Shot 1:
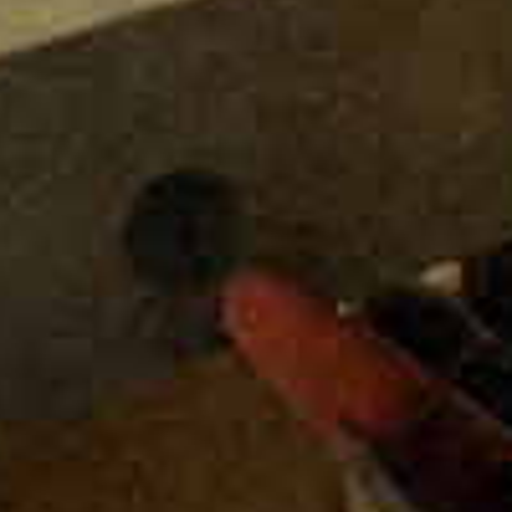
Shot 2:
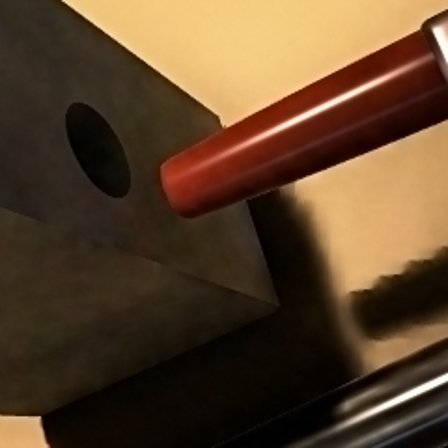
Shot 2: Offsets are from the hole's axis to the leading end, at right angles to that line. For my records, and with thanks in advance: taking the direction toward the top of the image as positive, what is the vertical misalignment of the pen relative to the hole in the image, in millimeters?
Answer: -8.8 mm

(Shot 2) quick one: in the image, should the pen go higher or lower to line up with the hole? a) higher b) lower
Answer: a

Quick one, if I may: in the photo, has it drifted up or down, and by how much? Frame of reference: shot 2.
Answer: Down, 8.8 mm

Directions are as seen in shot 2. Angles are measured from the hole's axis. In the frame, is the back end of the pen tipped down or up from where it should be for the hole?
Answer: down

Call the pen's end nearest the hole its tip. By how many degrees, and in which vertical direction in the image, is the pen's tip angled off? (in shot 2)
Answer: 2.2° up

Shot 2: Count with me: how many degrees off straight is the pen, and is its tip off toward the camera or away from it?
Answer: 2.1 degrees, toward the camera.

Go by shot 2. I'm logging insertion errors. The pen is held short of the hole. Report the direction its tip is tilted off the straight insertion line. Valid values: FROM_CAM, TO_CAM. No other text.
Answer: TO_CAM

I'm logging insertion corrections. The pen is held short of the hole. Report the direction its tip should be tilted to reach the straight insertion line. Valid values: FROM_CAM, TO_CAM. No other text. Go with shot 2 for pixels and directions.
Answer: FROM_CAM
